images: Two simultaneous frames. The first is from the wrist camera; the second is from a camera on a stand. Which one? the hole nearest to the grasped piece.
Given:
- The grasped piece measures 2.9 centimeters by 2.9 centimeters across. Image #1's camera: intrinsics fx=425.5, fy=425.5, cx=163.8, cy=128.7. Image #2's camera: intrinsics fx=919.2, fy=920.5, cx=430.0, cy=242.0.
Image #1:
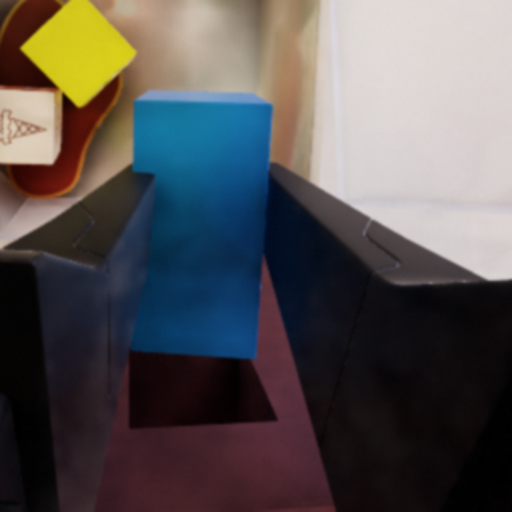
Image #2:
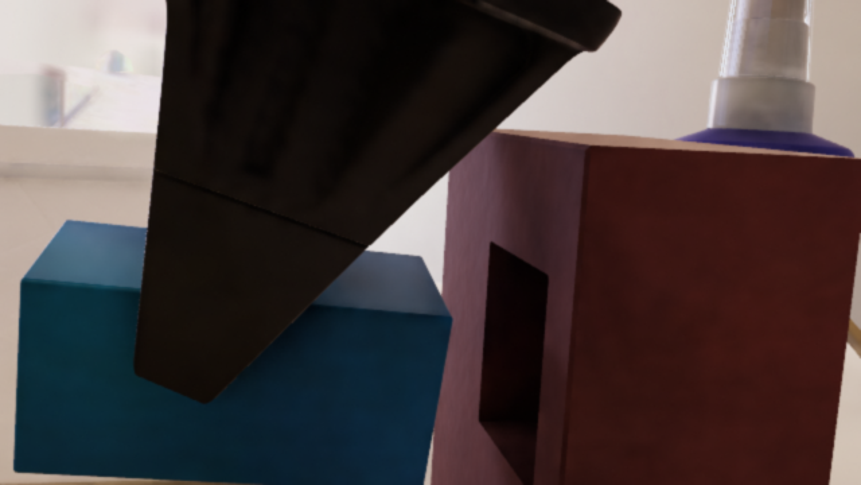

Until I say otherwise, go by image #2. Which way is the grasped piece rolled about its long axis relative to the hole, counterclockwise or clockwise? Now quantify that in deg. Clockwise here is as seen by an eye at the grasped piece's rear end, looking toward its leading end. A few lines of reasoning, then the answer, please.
Across its leading end, its midline runs from [409, 446] to [437, 283]
Matched to the hole, that would run from [411, 452] to [434, 280]
So it's rolled about 9° clockwise
Answer: 9° clockwise
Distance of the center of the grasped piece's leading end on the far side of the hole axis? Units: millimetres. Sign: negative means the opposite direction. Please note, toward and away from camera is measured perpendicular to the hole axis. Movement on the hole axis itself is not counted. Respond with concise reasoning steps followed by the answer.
Image #2: leading end at [423, 367], hole at [509, 357]
Image #1: leading end at [192, 318], hole at [193, 374]
Let g be the gap along the axis, d the offset away from image #2's camera, and s the offset downward in image #2
s ≈ 1.6 mm
In image #2 it looks 14.0 mm out along the axis: 0.96 g + 0.28 d = 14.0
In image #1 it looks -0.4 mm across the axis (right is positive): 0.9 d - 0.43 s = -0.4
Solving: g = 14.5 mm, d = 0.3 mm
Answer: +0.3
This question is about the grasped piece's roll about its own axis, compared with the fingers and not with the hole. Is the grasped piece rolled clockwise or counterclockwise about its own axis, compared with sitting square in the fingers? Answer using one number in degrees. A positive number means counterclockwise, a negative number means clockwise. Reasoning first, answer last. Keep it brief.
Across its leading end, its midline runs from [409, 446] to [437, 283]
Square in the fingers, that would run from [410, 448] to [436, 282]
So it's rolled about 3° clockwise
Answer: -3
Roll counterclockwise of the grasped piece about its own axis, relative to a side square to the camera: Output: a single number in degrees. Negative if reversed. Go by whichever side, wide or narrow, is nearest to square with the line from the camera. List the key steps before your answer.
Across its leading end, its midline runs from [409, 446] to [437, 283]
Square to the camera, that would run from [416, 457] to [429, 278]
So it's rolled about 24° clockwise
Answer: -24
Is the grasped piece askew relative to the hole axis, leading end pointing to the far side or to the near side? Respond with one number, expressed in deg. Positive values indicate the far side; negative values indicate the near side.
+1
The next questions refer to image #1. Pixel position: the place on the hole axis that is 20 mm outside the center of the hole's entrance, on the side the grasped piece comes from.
[195, 301]
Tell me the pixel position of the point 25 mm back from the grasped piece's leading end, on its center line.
[196, 228]
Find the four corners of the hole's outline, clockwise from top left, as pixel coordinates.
[128, 339], [240, 335], [278, 421], [128, 428]
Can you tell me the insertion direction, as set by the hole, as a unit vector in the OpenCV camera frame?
[-0.01, 1.00, 0.09]
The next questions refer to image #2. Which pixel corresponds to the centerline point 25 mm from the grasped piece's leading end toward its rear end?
[268, 355]
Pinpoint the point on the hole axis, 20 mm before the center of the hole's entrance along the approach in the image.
[390, 356]
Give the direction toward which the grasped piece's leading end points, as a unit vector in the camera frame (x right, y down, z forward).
[0.97, 0.10, 0.20]
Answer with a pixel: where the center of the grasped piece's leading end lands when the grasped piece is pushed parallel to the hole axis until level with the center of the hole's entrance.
[508, 367]
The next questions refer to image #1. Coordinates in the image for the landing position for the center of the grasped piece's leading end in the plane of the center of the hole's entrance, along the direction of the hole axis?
[191, 370]
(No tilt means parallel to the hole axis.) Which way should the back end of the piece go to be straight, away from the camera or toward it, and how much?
Away from the camera, 4 degrees.
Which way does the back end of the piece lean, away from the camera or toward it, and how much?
Toward the camera, 4 degrees.
